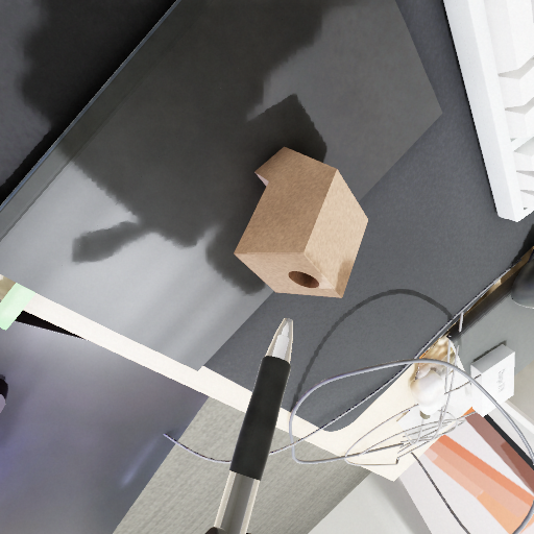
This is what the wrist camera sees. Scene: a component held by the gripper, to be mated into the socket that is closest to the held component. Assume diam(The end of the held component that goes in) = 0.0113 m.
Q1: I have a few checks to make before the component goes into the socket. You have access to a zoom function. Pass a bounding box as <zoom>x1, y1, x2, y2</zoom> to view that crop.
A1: <zoom>180, 230, 390, 440</zoom>
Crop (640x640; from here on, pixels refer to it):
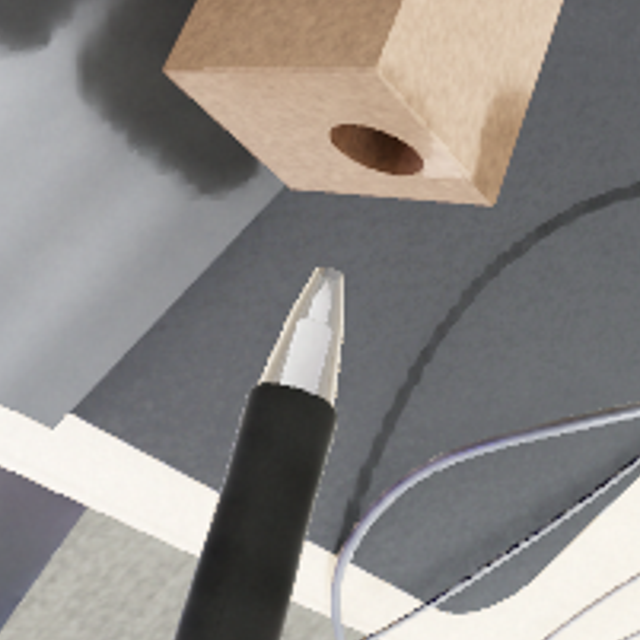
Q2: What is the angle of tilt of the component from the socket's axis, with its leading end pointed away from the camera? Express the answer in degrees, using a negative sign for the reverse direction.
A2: +6
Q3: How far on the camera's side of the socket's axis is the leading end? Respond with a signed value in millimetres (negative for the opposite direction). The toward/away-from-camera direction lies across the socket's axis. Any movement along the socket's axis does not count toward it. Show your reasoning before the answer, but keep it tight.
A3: Leading end at (330, 272), socket at (376, 150)
Gap along the axis ≈ 18.3 mm
Pushed straight in, it lands at (377, 150)
Its miss has a component of 0.9 px closer to the camera
Scale that way ≈ 2.94 px/mm
Offset = 0.9 / 2.94 = 0.3 mm
Answer: +0.3
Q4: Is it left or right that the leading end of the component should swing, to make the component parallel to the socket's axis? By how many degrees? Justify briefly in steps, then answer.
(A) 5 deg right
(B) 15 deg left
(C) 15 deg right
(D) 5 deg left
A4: Leading end at (330, 272)
30 mm back along its center line: (264, 507)
If it were straight, that would be at (241, 502)
The difference has a component of 23.7 px right
At about 8.68 px/mm, that's 23.7 / 8.68 = 2.7 mm
Its rear end leans asin(2.7 / 30) = 5° that way, so its leading end points left
Answer: A
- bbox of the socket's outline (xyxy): [328, 123, 424, 175]
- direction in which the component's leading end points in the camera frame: [0.28, -0.83, 0.49]
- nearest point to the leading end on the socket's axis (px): (328, 273)
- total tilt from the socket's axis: 8 deg
